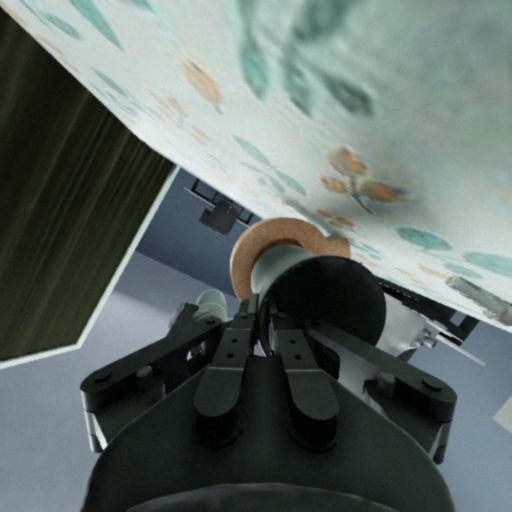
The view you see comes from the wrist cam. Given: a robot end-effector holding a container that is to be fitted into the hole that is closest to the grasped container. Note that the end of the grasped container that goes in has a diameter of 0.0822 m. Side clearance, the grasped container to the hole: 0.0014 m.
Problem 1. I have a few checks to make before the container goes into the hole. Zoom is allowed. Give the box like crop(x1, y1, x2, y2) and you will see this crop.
crop(230, 230, 360, 360)
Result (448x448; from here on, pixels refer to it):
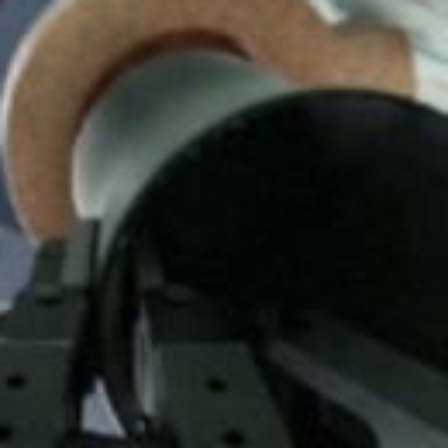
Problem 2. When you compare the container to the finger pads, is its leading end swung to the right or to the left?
Left
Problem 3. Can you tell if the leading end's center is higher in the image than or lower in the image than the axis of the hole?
Lower
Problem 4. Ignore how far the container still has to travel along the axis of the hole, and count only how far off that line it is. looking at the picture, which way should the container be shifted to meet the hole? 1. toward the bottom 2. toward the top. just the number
2
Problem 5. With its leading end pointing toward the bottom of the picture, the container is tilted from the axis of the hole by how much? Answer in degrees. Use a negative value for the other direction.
2
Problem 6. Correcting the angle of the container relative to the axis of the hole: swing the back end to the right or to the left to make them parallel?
Right
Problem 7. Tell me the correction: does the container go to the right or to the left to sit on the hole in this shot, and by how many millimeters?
To the right, 3.9 millimeters
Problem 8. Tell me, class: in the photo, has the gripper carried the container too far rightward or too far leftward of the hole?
It has carried it too far leftward.
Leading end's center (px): [191, 169]
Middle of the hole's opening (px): [188, 144]
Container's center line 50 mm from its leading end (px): [241, 225]
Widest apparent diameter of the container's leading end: 239 px
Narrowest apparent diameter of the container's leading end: 223 px
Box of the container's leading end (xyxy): [72, 50, 305, 280]
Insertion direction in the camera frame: [-0.17, -0.22, 0.96]
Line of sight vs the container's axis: 23 degrees
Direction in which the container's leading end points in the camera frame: [-0.11, -0.18, 0.98]
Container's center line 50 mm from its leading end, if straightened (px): [251, 232]
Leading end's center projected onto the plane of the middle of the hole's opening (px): [178, 155]
